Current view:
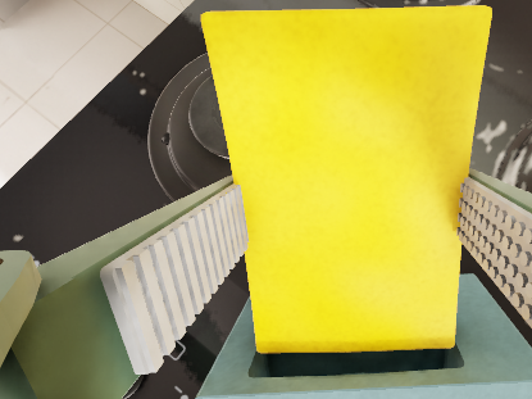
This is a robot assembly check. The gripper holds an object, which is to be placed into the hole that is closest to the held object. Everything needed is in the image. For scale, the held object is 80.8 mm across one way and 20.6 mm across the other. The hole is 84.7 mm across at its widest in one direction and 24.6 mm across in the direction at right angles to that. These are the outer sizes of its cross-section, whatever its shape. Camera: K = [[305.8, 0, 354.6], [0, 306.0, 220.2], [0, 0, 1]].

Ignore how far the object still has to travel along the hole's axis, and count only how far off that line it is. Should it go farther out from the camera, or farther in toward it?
Farther in toward the camera, 5.4 mm.

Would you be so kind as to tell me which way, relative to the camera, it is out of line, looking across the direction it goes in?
Away from the camera
